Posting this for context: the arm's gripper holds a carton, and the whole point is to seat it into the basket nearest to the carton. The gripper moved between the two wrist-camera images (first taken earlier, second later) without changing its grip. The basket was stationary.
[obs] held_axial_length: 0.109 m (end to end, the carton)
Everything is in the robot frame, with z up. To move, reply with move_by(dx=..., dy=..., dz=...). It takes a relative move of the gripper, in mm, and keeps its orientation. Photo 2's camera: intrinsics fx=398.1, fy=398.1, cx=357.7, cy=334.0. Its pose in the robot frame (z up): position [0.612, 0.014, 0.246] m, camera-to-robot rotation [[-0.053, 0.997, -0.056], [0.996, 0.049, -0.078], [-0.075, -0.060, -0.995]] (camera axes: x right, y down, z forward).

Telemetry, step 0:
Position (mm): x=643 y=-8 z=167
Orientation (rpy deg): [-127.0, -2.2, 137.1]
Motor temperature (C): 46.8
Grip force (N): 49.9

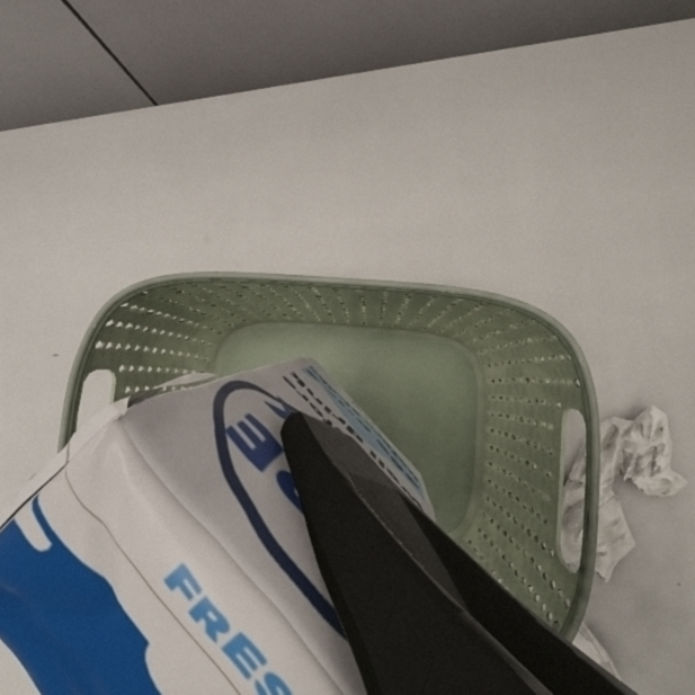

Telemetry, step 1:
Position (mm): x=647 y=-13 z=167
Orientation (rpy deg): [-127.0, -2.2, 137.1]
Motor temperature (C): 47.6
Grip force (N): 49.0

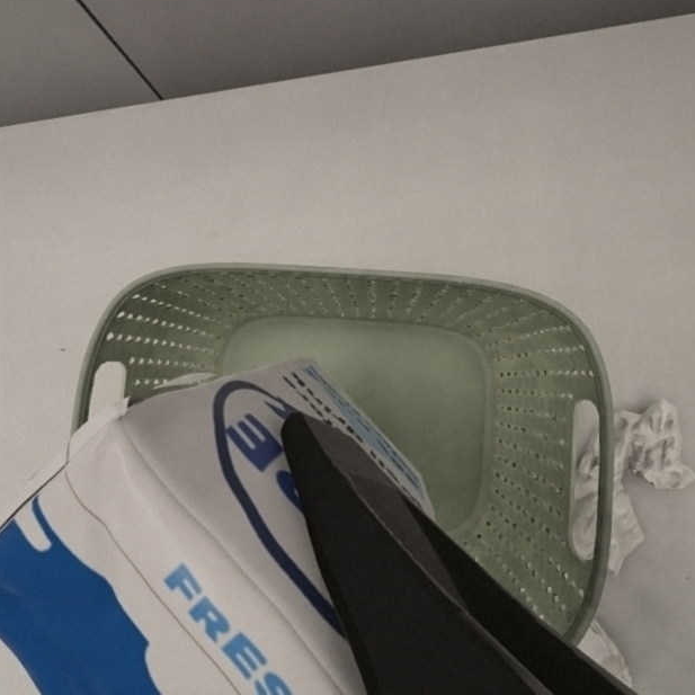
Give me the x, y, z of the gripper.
x=647 y=-13 z=167

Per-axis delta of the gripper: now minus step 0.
x=4 y=-5 z=0
